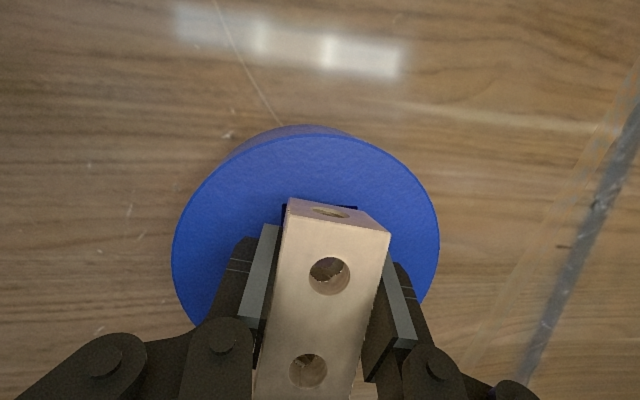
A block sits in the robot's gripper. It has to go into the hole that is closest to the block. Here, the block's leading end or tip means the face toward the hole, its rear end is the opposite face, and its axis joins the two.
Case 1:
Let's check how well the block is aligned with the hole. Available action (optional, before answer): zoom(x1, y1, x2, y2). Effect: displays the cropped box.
zoom(170, 110, 460, 400)
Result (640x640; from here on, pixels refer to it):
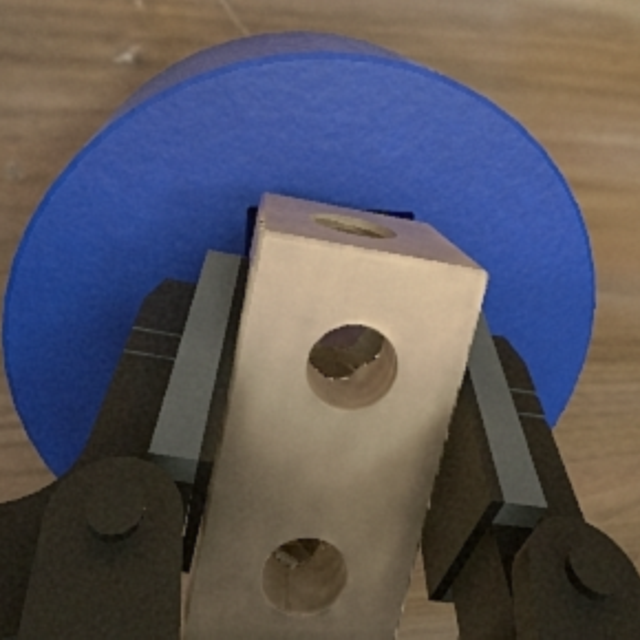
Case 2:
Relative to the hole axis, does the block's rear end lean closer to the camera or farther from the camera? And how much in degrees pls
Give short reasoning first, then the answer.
If it were straight, the block would be seen about 36° from end-on
It's seen about 26° from end-on
Its rear end leans 36 - 26 = 10° closer to the camera, so its leading end points farther from the camera
So: closer, 10 degrees
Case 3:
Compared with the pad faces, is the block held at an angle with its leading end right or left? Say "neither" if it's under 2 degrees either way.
neither
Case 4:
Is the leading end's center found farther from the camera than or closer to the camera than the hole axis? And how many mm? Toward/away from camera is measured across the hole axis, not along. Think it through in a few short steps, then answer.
Leading end at (311, 373), hole at (318, 353)
Gap along the axis ≈ 16.3 mm
Pushed straight in, it lands at (302, 325)
Its miss has a component of 31.3 px closer to the camera
Scale that way ≈ 4.2 px/mm
Offset = 31.3 / 4.2 = 7.5 mm
So: closer, 7.5 mm
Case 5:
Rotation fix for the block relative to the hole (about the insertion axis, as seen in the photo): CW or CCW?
CCW
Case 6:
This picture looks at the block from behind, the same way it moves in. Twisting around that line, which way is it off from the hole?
Clockwise.
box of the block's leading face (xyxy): [198, 191, 430, 535]
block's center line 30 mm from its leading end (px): (327, 475)
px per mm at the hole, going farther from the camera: 4.1
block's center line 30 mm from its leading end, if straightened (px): (337, 508)
